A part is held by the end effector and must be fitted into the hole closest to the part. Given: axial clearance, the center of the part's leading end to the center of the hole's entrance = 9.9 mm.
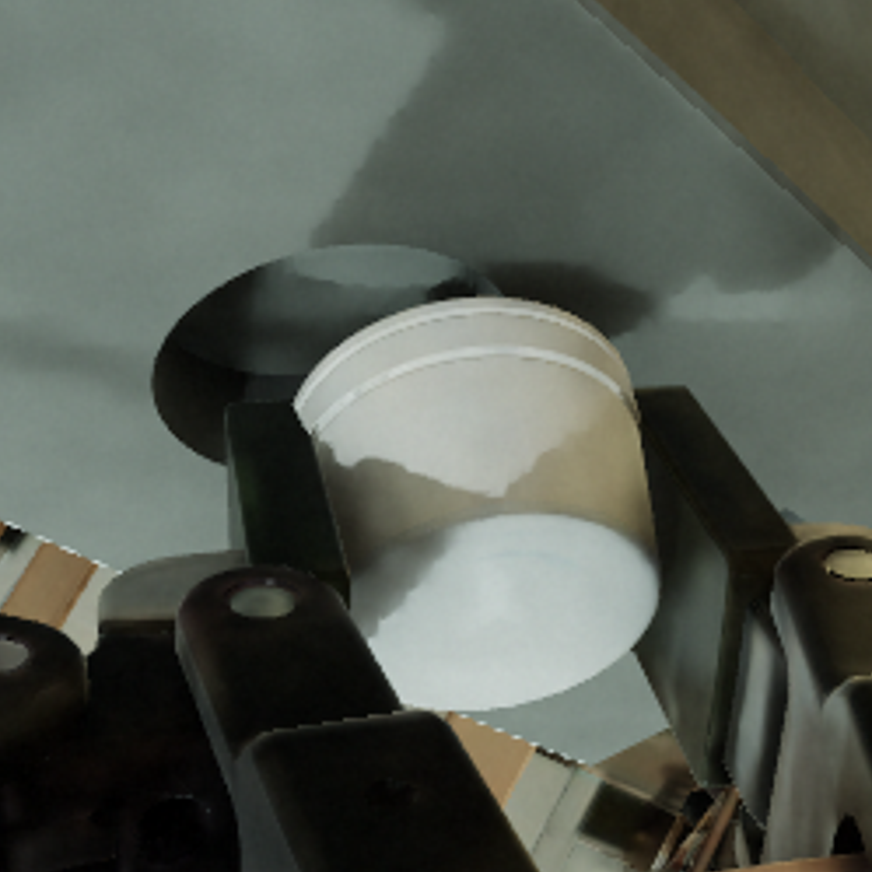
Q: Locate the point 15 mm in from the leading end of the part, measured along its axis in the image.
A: (483, 546)

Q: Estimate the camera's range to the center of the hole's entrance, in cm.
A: 17.5 cm

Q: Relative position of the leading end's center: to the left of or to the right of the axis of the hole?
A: Right

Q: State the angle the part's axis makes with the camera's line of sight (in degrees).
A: 48.5

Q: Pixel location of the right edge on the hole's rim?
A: (516, 329)

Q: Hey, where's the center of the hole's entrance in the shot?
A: (336, 370)

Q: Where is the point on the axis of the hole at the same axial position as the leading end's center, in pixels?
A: (351, 451)

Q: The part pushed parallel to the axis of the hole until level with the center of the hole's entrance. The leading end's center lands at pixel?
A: (440, 340)

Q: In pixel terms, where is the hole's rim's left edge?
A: (156, 409)

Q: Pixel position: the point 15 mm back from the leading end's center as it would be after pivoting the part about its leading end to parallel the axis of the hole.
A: (491, 555)

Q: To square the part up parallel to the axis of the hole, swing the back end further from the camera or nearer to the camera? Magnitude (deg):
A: 6.4 degrees further

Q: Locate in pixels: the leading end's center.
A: (460, 421)

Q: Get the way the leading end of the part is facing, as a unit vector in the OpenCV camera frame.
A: [-0.01, -0.66, 0.75]
